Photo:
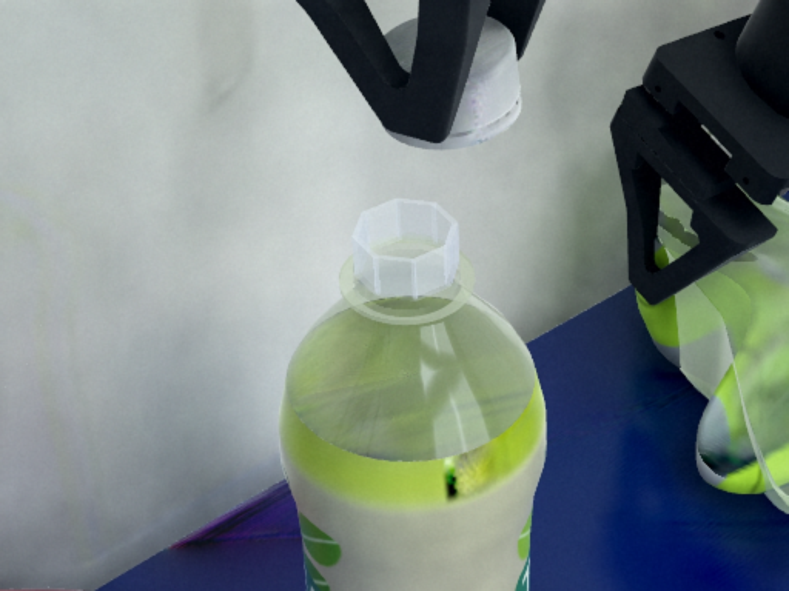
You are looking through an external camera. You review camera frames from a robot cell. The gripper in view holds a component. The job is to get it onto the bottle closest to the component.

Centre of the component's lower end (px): (450, 108)
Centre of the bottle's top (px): (404, 229)
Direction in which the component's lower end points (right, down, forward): [0.12, 0.77, 0.63]
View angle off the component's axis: 56°
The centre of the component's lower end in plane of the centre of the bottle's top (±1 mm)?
No
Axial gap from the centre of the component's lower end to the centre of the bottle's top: 33.7 mm
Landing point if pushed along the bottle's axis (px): (454, 230)
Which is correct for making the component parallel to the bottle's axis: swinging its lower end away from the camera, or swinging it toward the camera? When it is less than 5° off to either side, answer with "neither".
neither
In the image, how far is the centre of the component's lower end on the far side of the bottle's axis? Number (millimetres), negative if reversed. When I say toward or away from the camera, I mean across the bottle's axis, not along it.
-1.2
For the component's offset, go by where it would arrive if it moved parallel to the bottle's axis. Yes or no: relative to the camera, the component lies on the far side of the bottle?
No
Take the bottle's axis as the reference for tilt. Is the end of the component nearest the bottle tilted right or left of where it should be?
right
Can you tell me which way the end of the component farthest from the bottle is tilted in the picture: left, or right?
Left
